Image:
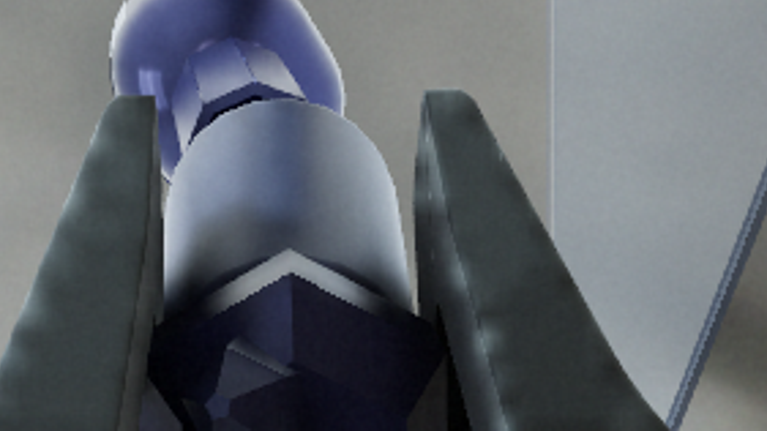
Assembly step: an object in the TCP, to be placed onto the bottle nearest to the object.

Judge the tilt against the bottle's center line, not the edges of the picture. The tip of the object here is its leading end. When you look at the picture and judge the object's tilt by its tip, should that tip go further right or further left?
The tip should go further left.
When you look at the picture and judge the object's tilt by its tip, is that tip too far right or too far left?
The tip is too far right.
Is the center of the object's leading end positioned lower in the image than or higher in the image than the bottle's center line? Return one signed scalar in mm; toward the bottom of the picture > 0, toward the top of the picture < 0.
-1.8
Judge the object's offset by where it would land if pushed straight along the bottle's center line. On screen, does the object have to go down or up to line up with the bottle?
Down
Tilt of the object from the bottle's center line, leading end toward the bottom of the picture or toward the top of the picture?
Up
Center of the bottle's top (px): [256, 154]
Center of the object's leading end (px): [281, 207]
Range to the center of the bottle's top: 20.7 cm
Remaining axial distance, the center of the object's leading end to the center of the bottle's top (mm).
Can't tell exactly when looking along the axis: roughly 32 to 53 mm. A side view would help.
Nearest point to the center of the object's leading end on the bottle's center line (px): [283, 226]
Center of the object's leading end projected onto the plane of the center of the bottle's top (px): [255, 138]
